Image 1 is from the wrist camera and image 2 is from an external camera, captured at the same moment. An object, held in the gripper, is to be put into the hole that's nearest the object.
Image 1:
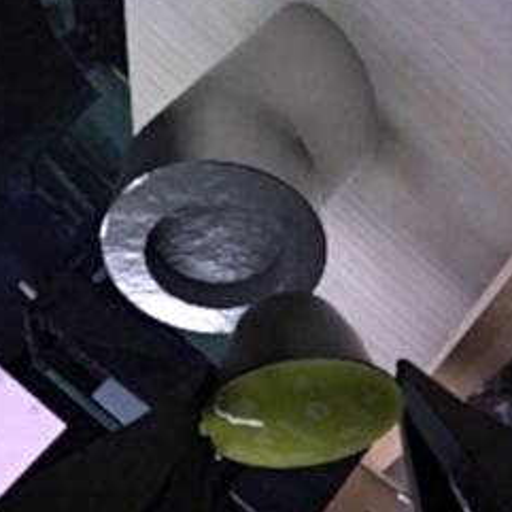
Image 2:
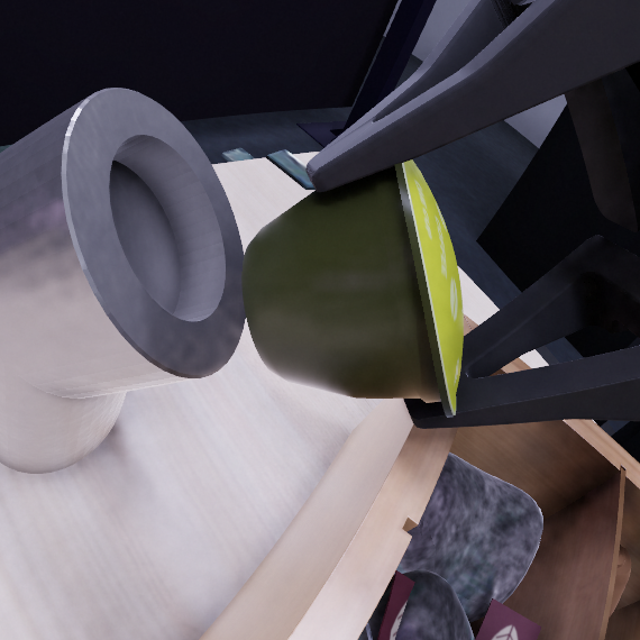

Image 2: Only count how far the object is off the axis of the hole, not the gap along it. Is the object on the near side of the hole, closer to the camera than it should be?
Yes
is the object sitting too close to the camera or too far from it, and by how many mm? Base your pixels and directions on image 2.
too close to the camera, 4.2 mm
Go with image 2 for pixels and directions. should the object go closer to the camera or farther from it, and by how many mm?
farther from the camera, 4.2 mm
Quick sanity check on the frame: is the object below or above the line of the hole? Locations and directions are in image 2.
Below
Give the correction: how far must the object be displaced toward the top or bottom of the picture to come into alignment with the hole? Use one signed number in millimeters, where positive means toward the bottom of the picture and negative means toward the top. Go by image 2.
-23.3 mm
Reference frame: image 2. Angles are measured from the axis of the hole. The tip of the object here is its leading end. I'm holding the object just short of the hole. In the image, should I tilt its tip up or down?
Down
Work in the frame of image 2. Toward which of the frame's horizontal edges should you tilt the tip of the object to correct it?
Toward the bottom edge
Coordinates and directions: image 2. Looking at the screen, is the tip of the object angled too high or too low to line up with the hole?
Too high
